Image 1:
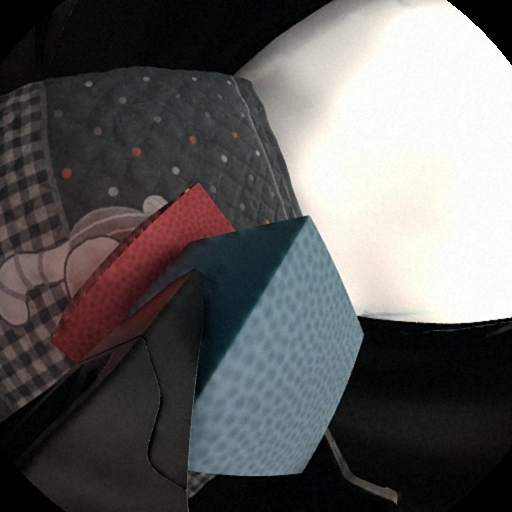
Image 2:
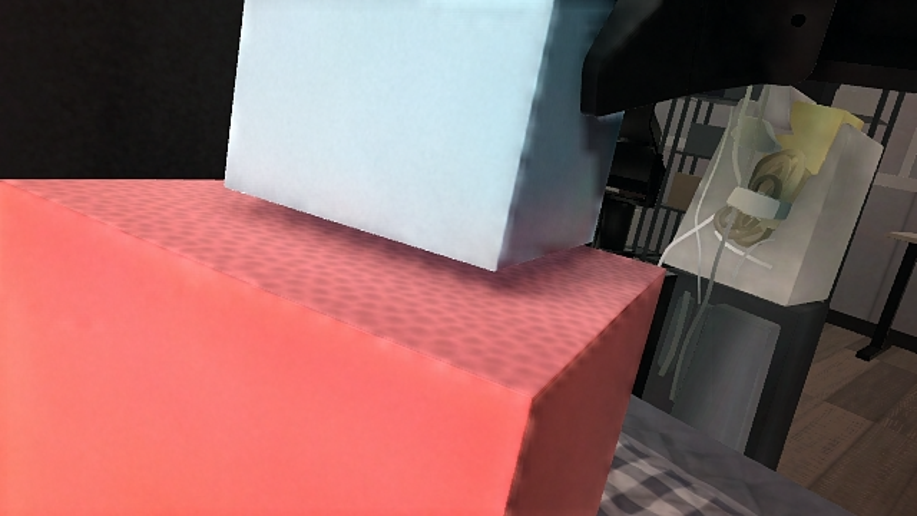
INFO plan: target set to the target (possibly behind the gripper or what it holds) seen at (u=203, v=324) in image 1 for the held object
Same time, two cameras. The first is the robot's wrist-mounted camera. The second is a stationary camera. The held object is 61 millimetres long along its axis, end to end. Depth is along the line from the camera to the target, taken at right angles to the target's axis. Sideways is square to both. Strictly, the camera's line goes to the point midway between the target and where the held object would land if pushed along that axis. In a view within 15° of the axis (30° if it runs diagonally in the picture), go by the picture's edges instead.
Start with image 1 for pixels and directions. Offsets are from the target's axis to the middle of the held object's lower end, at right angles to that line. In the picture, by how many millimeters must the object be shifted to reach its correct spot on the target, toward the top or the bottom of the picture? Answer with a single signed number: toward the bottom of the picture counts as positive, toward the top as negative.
-6 mm
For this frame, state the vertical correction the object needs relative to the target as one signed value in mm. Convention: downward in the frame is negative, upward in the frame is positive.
+6 mm
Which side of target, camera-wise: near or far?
Near.
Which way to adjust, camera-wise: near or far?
Far.
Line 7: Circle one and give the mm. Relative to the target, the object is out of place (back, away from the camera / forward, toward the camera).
Forward, toward the camera, 5 mm
